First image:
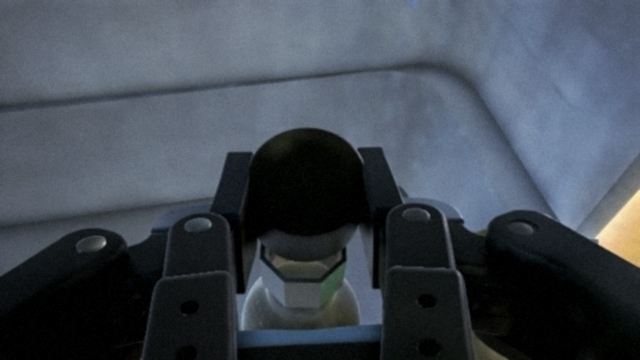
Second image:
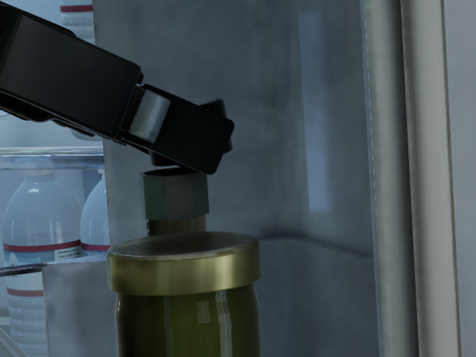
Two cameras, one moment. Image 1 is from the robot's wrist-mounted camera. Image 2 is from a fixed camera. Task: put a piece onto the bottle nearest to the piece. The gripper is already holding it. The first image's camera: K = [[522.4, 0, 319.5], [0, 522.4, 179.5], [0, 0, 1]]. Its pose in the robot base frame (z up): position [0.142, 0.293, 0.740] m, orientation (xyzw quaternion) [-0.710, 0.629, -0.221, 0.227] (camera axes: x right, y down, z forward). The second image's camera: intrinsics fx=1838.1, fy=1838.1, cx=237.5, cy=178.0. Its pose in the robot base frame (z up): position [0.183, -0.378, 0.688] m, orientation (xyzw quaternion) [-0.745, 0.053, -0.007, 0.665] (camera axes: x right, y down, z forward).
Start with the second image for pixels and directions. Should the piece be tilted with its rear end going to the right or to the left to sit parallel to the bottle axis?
Right
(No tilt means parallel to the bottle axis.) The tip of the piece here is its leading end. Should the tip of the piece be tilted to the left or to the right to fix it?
The tip should be tilted to the left.
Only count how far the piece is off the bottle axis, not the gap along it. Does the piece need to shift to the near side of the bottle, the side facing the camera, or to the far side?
near
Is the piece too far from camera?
Yes
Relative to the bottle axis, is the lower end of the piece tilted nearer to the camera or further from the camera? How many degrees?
1 degree further
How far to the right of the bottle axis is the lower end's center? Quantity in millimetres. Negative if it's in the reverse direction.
+7.8
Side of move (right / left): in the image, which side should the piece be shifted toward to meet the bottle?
Left
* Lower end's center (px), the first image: (305, 210)
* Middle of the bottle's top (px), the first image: (303, 243)
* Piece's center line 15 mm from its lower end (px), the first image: (306, 185)
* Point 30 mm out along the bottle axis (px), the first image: (304, 178)
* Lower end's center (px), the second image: (192, 157)
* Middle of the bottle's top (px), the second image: (172, 171)
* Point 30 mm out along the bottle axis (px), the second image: (167, 91)
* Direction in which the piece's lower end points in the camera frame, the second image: [0.18, 0.97, 0.14]
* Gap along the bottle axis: 4.7 mm
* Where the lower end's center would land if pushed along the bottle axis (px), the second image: (193, 169)
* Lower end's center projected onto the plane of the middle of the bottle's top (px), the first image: (305, 219)
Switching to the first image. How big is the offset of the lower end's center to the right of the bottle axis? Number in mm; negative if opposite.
+0.5
